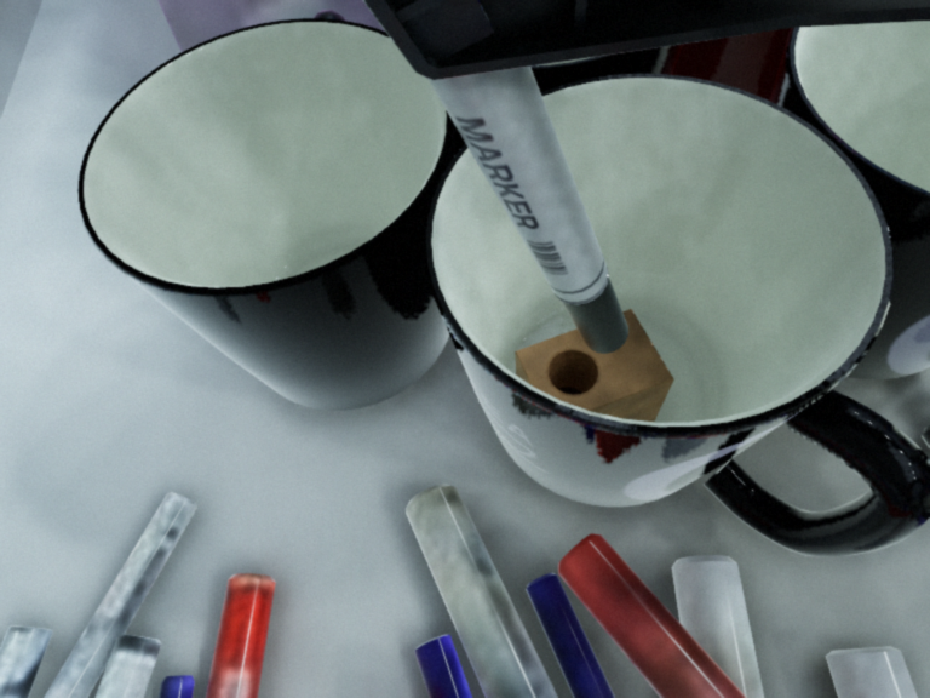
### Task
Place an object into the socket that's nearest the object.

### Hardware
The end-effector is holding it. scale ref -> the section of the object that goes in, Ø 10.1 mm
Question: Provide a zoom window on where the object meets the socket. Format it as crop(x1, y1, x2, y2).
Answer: crop(470, 210, 730, 470)
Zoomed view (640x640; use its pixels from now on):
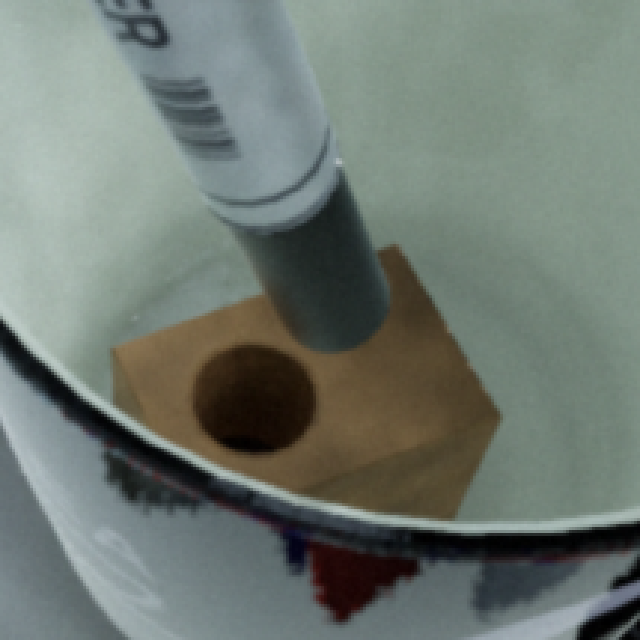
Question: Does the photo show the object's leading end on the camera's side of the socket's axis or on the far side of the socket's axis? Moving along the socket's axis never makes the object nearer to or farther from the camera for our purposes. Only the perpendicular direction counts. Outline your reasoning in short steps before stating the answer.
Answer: Leading end at [334, 304], socket at [253, 398]
Gap along the axis ≈ 28.9 mm
Pushed straight in, it lands at [305, 437]
Its miss has a component of 28.9 px towards the camera
Scale that way ≈ 8.17 px/mm
Offset = 28.9 / 8.17 = 3.5 mm
Final answer: camera's side
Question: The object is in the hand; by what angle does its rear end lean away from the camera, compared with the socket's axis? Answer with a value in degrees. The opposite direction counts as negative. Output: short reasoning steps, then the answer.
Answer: Leading end at [334, 304]
30 mm back along its center line: [262, 154]
If it were straight, that would be at [378, 102]
The difference has a component of 55.5 px towards the camera
At about 10.81 px/mm, that's 55.5 / 10.81 = 5.1 mm
Its rear end leans asin(5.1 / 30) = 10° that way, so its leading end points away from the camera
Final answer: -10
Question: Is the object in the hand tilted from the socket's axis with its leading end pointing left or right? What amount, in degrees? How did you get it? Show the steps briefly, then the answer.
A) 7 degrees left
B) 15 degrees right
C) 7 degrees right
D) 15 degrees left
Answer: Leading end at [334, 304]
30 mm back along its center line: [262, 154]
If it were straight, that would be at [378, 102]
The difference has a component of 105.4 px left
At about 13.6 px/mm, that's 105.4 / 13.6 = 7.8 mm
Its rear end leans asin(7.8 / 30) = 15° that way, so its leading end points right
Final answer: B
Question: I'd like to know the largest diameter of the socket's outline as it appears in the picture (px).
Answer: 123 px
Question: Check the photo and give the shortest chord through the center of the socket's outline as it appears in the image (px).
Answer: 107 px
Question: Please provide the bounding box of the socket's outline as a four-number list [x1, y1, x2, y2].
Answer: [192, 345, 315, 453]
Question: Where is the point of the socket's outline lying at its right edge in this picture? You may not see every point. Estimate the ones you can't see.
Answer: [315, 409]
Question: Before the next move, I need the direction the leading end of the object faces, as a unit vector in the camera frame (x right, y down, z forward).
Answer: [0.38, 0.35, 0.86]
